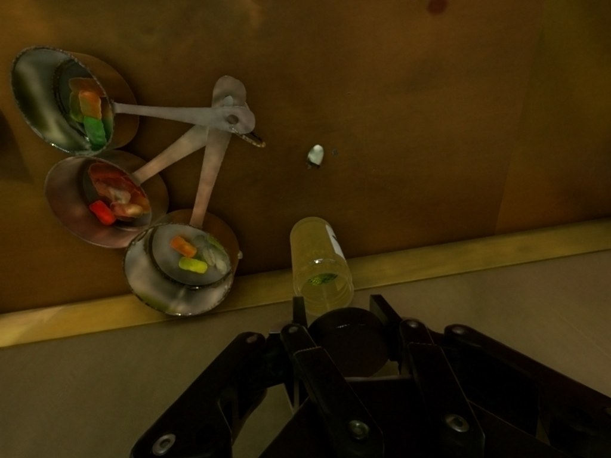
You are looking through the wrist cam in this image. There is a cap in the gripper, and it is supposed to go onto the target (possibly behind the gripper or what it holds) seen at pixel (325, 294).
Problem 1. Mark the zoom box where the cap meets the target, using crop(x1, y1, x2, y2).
crop(260, 210, 420, 370)
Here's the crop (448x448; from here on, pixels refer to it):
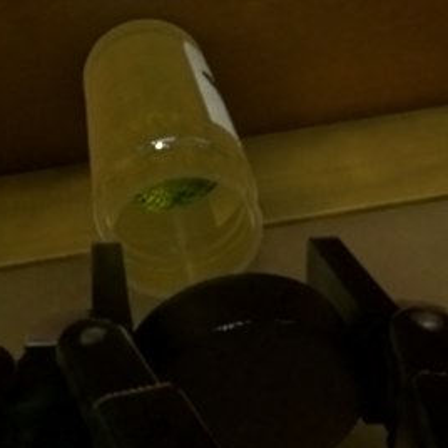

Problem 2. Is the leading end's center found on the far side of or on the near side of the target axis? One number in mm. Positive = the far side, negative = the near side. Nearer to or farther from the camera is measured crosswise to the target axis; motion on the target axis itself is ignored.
3

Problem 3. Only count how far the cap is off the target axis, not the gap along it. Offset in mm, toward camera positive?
-3 mm

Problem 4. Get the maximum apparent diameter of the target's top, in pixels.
162

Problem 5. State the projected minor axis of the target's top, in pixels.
127

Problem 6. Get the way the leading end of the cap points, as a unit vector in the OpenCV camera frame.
[-0.09, -0.43, 0.90]

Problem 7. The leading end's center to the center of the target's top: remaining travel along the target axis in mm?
34 mm

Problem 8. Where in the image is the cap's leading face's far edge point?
(252, 429)

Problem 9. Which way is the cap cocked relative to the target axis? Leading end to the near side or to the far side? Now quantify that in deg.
0°

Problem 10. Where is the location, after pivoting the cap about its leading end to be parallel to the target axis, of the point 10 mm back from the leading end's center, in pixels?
(247, 402)

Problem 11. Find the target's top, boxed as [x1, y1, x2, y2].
[102, 170, 263, 298]

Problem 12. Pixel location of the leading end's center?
(235, 358)

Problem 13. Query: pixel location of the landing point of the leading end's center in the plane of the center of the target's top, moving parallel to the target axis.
(203, 241)

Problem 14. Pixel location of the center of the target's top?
(183, 237)

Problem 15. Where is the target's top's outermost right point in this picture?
(262, 217)

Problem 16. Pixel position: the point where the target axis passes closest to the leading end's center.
(211, 353)
